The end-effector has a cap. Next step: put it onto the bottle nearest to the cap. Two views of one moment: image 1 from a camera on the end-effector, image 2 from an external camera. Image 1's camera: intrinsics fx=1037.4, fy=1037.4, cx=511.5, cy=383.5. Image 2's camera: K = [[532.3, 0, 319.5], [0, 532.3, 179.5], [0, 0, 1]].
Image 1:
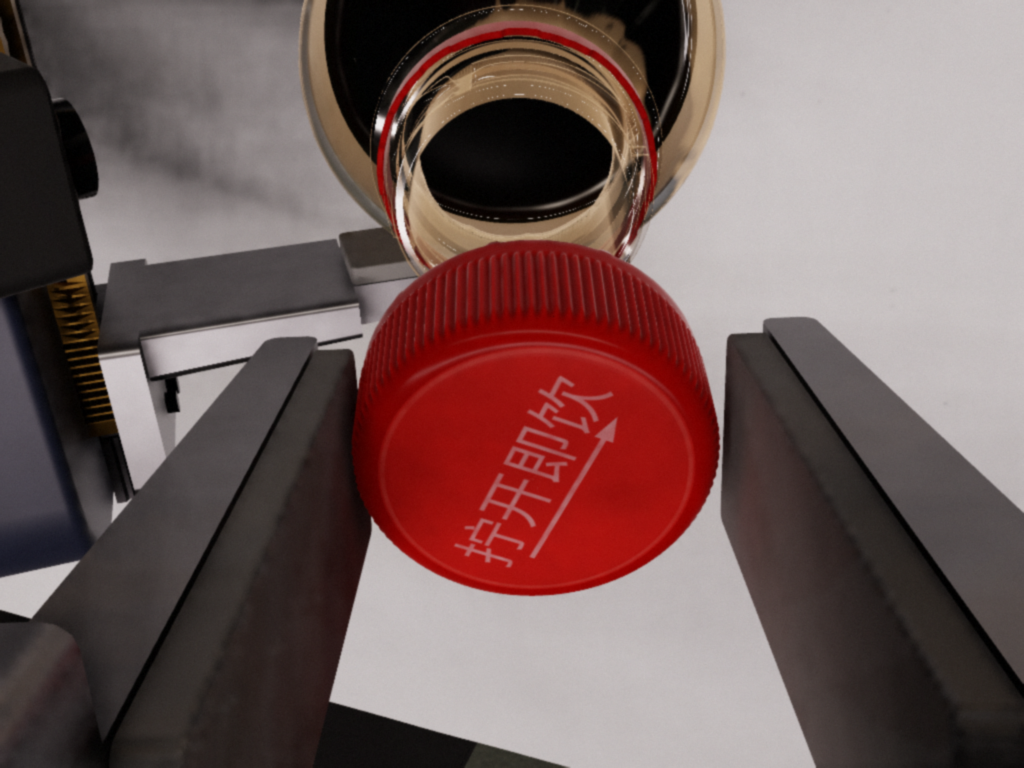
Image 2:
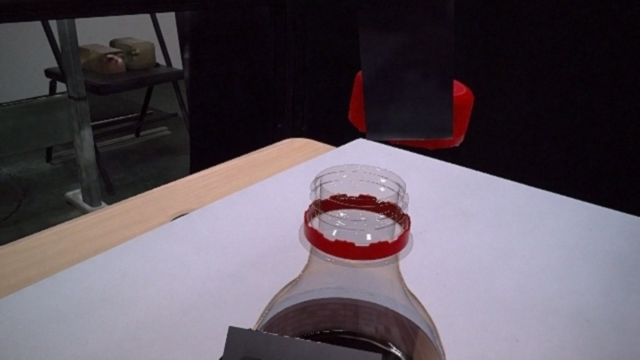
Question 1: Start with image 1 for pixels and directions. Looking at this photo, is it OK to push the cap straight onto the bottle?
Not yet. Tilt the cap's tail end 6 deg closer to the camera, pivoting on its leading end. Shift the cap 10.4 mm closer to the camera. Then slide it straight on.
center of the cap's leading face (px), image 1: [531, 386]
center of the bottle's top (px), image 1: [518, 210]
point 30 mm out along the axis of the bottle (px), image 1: [524, 353]
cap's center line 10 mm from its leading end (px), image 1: [535, 458]
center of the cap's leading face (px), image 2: [405, 127]
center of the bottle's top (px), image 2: [360, 181]
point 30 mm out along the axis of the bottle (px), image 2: [369, 72]
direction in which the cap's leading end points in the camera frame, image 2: [-0.14, 0.89, 0.43]
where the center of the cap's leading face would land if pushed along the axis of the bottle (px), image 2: [398, 185]
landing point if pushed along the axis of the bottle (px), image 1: [527, 306]
